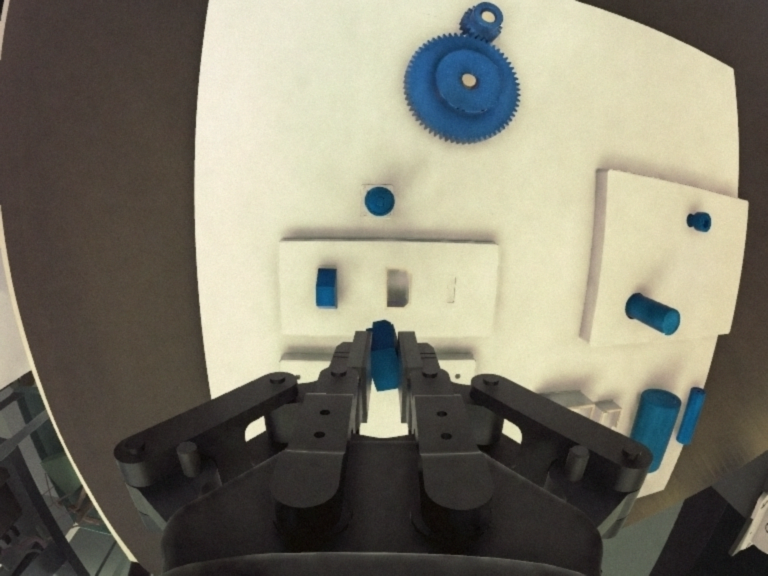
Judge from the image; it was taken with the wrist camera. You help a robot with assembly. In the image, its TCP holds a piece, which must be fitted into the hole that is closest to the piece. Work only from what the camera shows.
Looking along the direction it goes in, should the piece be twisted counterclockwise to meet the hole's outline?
No.
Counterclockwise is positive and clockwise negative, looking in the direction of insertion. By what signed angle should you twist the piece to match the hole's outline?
-14°
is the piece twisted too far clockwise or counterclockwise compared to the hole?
counterclockwise
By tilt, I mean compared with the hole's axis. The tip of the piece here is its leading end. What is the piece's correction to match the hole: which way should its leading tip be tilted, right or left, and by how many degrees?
Left, 7 degrees
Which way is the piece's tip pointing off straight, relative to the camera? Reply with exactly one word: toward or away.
toward
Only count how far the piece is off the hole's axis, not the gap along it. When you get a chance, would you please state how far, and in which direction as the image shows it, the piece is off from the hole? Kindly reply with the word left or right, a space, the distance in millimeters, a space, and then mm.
left 12 mm
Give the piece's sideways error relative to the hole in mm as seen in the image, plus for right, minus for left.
-12 mm
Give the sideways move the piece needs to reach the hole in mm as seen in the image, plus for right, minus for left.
+12 mm
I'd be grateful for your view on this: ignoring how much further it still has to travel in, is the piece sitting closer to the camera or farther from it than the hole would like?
farther
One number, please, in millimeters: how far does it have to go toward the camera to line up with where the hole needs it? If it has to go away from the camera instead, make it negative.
+12 mm
